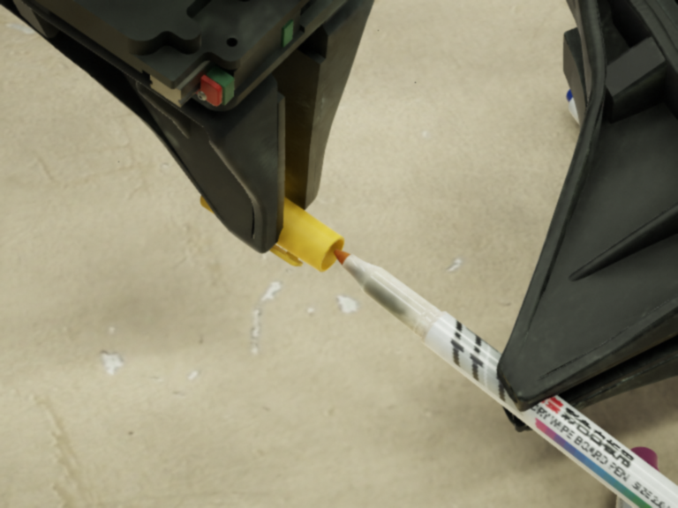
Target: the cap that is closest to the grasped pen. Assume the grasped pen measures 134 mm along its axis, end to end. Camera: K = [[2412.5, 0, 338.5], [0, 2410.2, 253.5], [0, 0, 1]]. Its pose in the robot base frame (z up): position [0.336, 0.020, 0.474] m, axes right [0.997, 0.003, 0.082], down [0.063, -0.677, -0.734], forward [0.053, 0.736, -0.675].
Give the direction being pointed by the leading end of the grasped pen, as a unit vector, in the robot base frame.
[-0.76, 0.64, 0.12]
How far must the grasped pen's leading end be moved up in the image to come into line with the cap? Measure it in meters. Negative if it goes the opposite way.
-0.001
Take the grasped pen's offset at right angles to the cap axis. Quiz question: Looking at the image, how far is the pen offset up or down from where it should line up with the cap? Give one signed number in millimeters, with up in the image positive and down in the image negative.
+1 mm
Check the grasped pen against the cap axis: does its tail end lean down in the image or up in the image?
Down
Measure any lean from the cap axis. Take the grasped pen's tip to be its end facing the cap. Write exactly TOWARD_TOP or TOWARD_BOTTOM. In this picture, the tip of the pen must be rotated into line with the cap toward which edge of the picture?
TOWARD_BOTTOM
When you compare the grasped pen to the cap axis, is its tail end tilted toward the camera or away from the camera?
Toward
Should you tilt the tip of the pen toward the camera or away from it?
toward
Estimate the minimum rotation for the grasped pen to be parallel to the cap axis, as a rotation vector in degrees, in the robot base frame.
[0, -1, 4]
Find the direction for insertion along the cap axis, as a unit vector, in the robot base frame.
[-0.80, 0.59, 0.11]
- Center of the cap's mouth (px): (332, 254)
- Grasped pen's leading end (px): (334, 250)
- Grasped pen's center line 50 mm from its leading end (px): (482, 364)
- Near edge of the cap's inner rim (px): (327, 251)
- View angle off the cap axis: 71.6°
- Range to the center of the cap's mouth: 62.3 cm
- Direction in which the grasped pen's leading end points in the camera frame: [-0.74, -0.57, 0.35]
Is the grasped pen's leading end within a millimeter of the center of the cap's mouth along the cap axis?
Yes
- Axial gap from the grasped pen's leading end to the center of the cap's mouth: 0.000 m
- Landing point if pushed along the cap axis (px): (333, 250)
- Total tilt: 4.2°
